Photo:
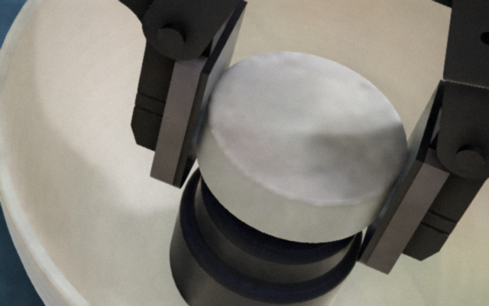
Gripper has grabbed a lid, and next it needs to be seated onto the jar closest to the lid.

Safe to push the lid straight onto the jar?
Not yet. Swing the lid's back end 7° closer to the camera, pivoting on its lower end. Move the lid 1.6 mm closer to the camera. Then slide it straight on.
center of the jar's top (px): x=285, y=185
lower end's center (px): x=293, y=164
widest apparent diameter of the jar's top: 166 px
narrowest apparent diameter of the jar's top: 132 px
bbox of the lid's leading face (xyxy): [195, 92, 387, 244]
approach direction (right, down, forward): [-0.19, 0.57, 0.80]
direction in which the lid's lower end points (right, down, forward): [-0.23, 0.65, 0.72]
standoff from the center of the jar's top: 5.6 mm
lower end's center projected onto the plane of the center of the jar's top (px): x=286, y=179
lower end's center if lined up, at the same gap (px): x=291, y=170
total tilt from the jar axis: 7°
